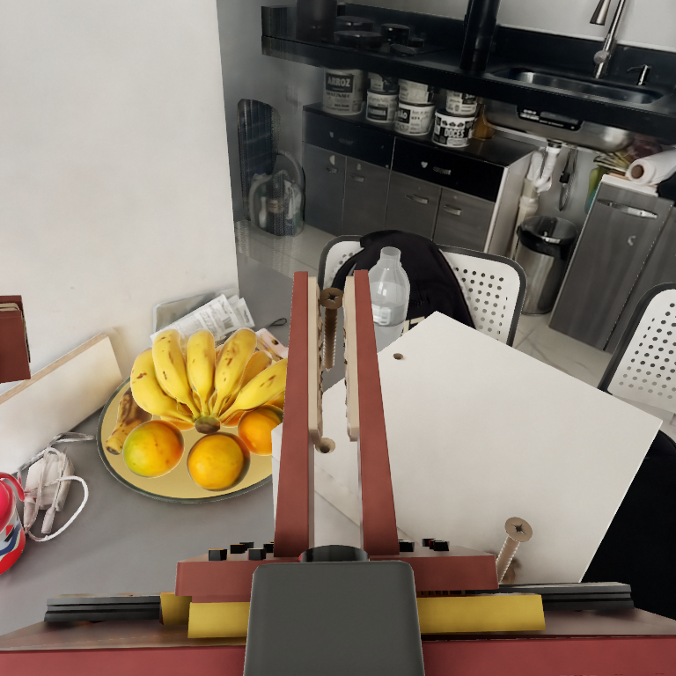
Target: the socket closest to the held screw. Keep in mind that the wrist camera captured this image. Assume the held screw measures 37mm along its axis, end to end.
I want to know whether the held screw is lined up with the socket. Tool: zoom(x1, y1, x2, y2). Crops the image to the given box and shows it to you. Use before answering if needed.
zoom(190, 230, 440, 480)
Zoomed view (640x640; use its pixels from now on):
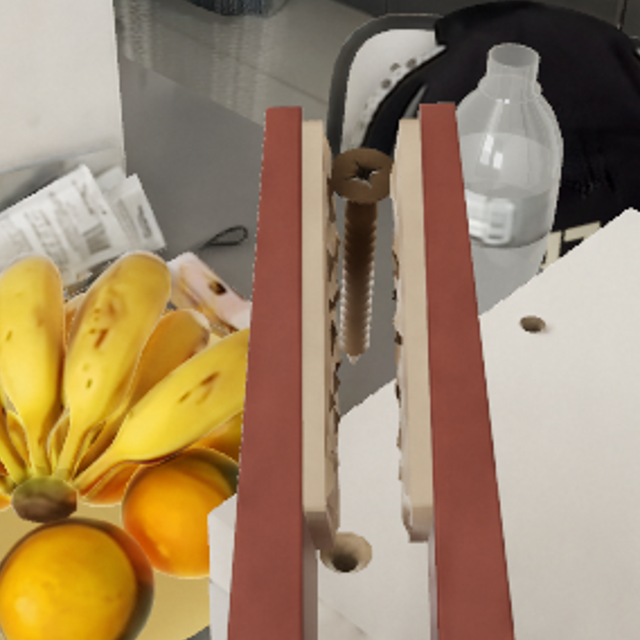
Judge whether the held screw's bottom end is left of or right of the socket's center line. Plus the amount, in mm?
Left, 0.4 mm
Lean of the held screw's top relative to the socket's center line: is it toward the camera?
Yes
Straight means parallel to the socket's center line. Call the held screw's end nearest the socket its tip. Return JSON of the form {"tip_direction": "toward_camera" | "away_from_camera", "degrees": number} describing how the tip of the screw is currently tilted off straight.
{"tip_direction": "away_from_camera", "degrees": 16}
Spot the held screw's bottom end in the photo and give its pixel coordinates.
[352, 365]
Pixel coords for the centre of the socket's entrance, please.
[345, 552]
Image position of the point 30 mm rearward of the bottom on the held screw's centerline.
[361, 213]
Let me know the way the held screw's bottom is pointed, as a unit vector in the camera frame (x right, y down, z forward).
[-0.05, 0.59, 0.80]
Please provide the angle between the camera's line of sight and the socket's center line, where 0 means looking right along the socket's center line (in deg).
41 degrees
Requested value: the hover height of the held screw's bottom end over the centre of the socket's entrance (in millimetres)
34.9 mm
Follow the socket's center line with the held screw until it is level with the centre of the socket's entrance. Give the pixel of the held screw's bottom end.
[343, 550]
